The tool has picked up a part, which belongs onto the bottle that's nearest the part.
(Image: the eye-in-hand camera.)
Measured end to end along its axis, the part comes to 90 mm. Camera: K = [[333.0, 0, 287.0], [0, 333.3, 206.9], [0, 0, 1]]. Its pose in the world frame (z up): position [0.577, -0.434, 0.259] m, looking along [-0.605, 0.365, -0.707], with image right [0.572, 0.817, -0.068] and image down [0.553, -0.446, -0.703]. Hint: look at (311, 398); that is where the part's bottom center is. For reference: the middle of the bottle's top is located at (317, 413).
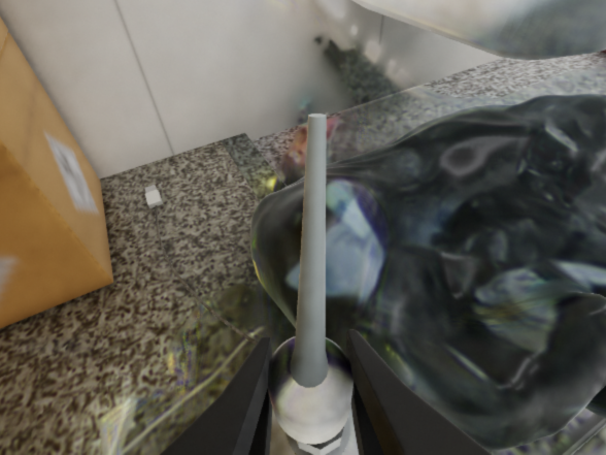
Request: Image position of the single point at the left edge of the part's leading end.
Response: (272, 398)

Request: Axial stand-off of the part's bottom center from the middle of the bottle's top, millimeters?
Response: Unclear from nearly end-on: about 0 to 11 mm. A look from the side would settle it.

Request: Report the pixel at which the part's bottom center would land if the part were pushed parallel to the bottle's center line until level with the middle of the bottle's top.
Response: (311, 404)

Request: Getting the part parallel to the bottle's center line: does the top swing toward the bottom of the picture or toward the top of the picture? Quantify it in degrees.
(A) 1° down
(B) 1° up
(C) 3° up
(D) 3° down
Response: D

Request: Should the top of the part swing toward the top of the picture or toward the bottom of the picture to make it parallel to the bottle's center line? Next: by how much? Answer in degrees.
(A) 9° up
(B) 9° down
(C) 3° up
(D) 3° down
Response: D

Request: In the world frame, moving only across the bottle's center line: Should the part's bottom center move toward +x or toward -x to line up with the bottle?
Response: +x

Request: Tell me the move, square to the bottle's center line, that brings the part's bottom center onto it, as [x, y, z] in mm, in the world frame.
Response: [3.1, 0.0, 0.0]

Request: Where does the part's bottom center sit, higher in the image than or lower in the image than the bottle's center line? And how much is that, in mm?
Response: 2.5 mm higher

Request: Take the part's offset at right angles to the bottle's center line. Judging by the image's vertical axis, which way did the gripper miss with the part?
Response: Up

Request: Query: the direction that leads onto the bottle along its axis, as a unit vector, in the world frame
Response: [0.00, 0.00, -1.00]
